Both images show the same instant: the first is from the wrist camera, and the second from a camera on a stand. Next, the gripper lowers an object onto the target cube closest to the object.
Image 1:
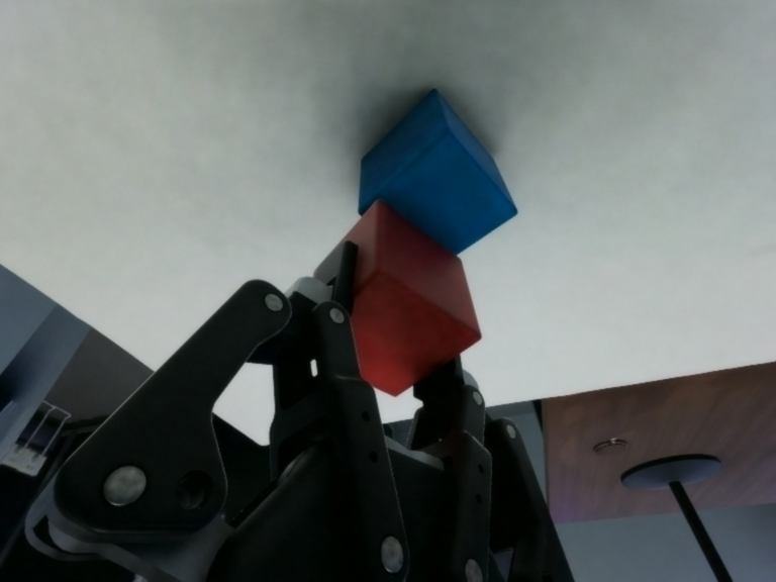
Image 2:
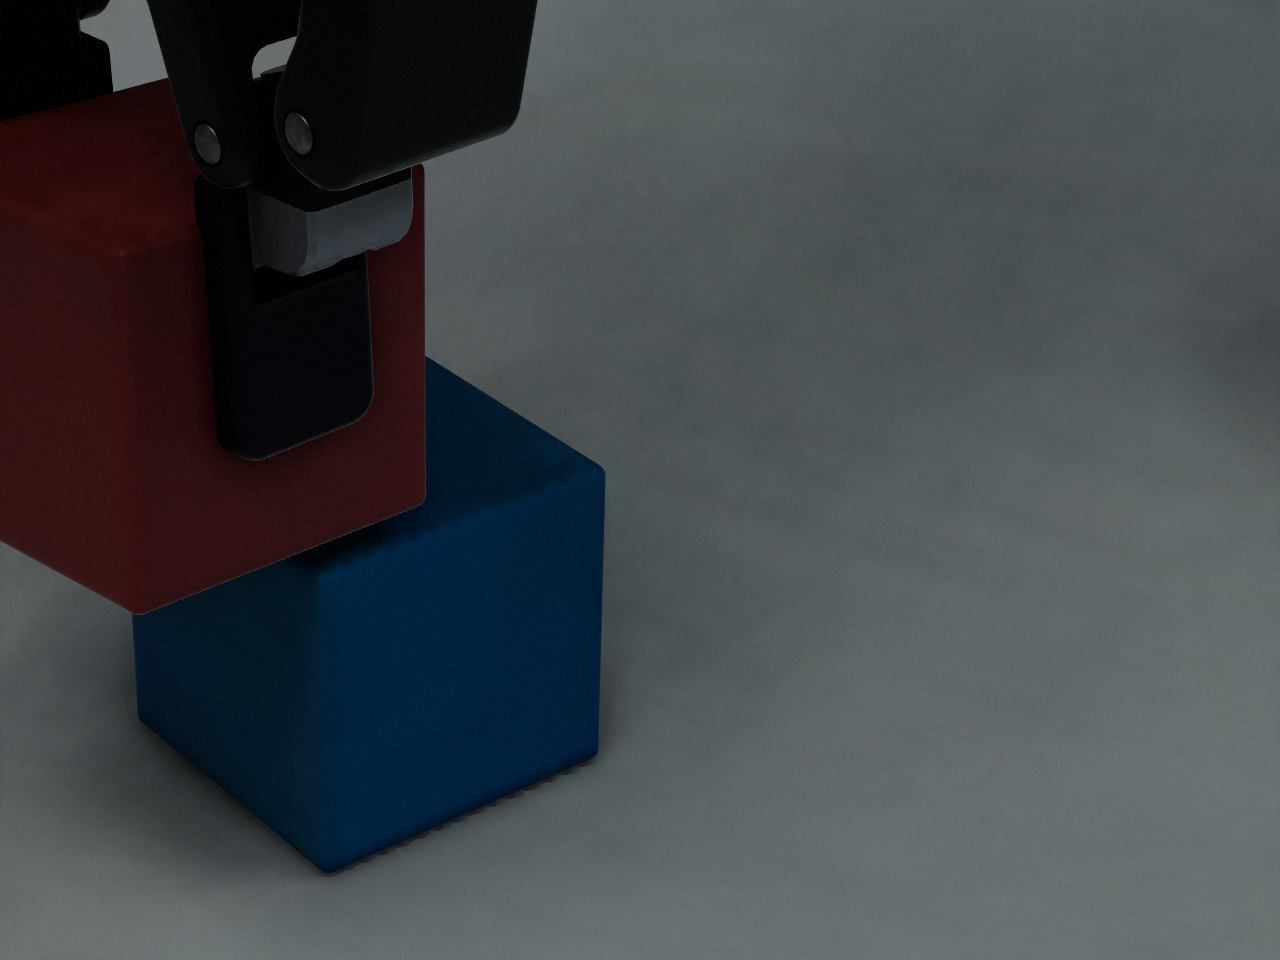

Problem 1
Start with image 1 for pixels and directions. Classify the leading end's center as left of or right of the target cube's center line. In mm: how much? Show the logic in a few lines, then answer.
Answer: Leading end at (386, 264), target cube at (438, 214)
Gap along the axis ≈ 3.8 mm
Pushed straight on, it lands at (386, 259)
Its miss has a component of 56.3 px left
Scale that way ≈ 2.23 px/mm
Offset = 56.3 / 2.23 = 25.2 mm
Answer: Left, 25.2 mm

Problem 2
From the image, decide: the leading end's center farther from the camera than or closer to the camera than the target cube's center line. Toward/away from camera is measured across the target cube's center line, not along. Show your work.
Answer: Image 1: leading end at (386, 264), target cube at (438, 214)
Image 2: leading end at (169, 501), target cube at (362, 447)
Let g be the gap along the axis, d the offset away from image 1's camera, and s the offset to the right in image 1
s ≈ -25.2 mm
In image 1 it looks 17.2 mm out along the axis: 0.57 g + 0.81 d + 0.11 s = 17.2
In image 2 it looks -6.9 mm out along the axis: 0.87 g - 0.49 d - 0.02 s = -6.9
Solving: g = 3.9 mm, d = 21.9 mm
Answer: Farther

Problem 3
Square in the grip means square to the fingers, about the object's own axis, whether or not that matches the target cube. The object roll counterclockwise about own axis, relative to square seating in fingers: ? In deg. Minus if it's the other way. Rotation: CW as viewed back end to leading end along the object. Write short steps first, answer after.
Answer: Across its leading end, its midline runs from (343, 236) to (425, 290)
Square in the fingers, that would run from (344, 234) to (424, 291)
So it's rolled about 2° counterclockwise
Answer: 2

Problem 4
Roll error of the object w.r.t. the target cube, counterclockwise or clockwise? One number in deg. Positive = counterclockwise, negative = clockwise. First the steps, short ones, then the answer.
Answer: Across its leading end, its midline runs from (343, 236) to (425, 290)
Matched to the target cube, that would run from (347, 232) to (421, 293)
So it's rolled about 6° counterclockwise
Answer: 6

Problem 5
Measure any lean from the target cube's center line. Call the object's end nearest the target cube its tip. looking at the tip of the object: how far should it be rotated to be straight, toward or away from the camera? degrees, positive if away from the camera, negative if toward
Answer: -5°

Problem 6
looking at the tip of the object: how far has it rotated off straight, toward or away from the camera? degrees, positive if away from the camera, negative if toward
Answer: +5°
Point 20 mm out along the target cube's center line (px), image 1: (444, 243)
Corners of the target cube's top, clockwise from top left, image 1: (355, 214), (449, 131), (520, 214), (431, 274)
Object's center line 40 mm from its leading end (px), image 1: (387, 327)
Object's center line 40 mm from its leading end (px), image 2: (159, 222)
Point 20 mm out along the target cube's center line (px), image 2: (360, 321)
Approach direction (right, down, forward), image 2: [-0.03, 0.87, 0.49]
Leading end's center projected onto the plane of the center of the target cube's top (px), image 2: (171, 526)

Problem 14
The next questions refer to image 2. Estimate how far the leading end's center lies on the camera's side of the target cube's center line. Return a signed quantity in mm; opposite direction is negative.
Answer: 20.2

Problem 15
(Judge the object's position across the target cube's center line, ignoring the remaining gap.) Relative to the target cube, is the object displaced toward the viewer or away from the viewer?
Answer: Toward the viewer
